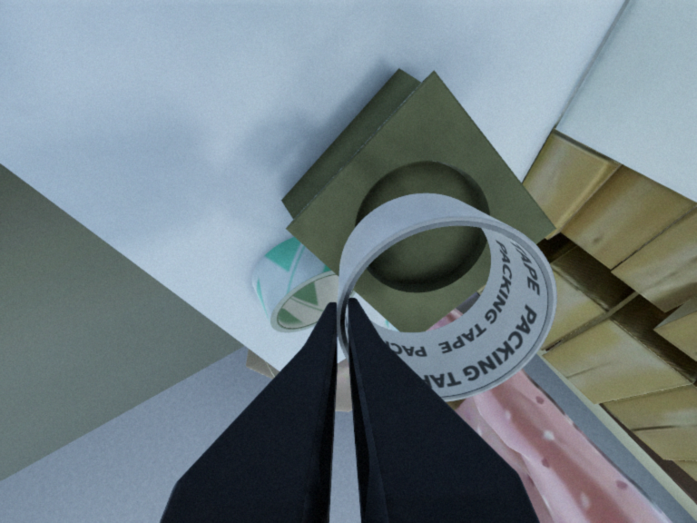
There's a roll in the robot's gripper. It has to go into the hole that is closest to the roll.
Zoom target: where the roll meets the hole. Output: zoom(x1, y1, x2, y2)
zoom(220, 60, 550, 390)
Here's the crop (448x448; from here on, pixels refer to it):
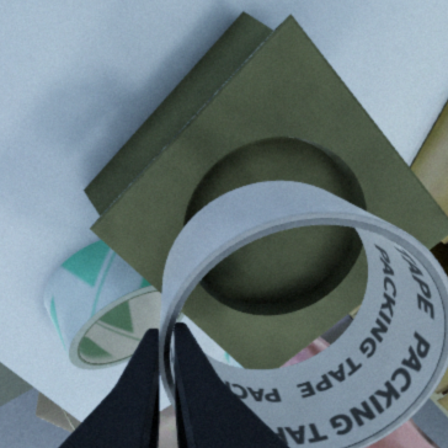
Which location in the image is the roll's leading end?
x=268, y=288
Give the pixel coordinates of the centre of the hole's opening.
x=274, y=233
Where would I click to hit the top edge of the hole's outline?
x=283, y=136
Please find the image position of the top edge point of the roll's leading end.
x=279, y=180
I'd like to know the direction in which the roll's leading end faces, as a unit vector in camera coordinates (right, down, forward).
[0.00, -0.38, 0.92]
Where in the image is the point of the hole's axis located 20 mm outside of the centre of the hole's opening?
x=286, y=245
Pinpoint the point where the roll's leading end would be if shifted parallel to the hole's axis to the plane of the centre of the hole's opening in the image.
x=252, y=260
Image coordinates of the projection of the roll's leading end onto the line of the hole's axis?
x=295, y=255
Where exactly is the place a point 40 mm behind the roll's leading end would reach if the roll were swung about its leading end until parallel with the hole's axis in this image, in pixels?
x=299, y=340
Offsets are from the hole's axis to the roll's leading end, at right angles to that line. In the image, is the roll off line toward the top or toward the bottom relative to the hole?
Toward the bottom
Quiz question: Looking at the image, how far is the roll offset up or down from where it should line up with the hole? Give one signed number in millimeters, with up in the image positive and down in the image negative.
-13.3 mm
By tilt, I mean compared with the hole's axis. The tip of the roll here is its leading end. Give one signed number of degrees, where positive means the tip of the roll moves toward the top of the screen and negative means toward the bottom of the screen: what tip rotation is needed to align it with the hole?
-2
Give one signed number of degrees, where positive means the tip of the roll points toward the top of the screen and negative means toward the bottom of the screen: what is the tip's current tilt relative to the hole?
2
